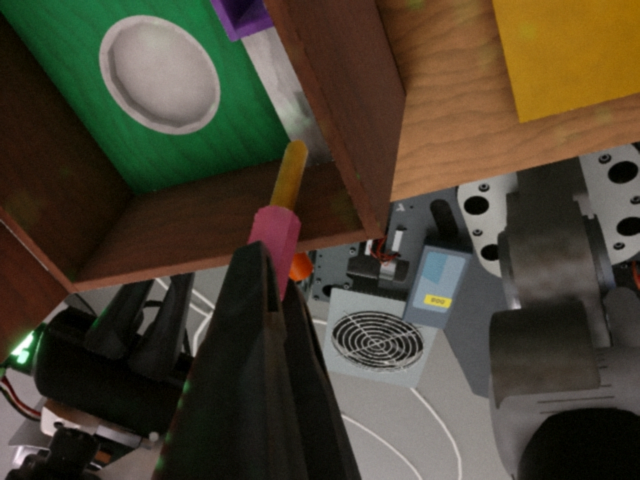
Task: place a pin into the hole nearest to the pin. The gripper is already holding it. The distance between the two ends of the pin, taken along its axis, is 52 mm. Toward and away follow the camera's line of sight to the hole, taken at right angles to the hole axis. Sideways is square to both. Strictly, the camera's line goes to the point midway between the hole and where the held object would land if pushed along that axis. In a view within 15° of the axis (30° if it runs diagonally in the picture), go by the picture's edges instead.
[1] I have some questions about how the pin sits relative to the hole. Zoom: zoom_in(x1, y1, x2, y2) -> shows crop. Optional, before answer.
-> zoom_in(220, 50, 420, 250)
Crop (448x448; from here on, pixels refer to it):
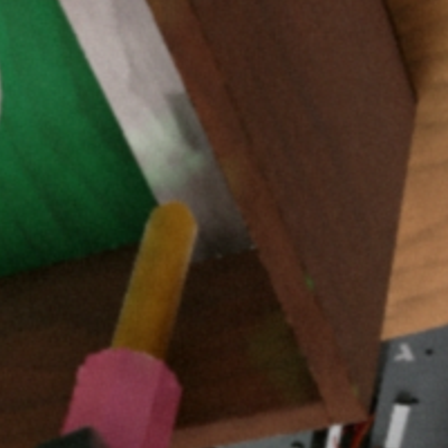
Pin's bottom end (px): (176,209)
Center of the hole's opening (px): (209,115)
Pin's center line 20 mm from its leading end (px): (146,322)
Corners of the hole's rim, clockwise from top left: (167,94), (227,76), (252,135), (193,152)
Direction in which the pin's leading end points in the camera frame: [0.15, -0.77, 0.62]
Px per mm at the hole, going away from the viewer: 7.1
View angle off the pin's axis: 42.1°
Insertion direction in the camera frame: [0.19, -0.66, 0.73]
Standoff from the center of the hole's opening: 7.8 mm
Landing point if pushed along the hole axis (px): (189,177)
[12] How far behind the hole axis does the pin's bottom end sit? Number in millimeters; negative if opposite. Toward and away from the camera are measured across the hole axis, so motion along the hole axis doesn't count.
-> 9.6
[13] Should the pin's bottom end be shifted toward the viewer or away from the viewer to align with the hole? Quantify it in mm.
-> Toward, 9.6 mm
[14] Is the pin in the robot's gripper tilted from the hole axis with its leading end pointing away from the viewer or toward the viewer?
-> Toward
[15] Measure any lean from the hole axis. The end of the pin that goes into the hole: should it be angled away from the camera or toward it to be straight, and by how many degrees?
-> Away from the camera, 7.4°
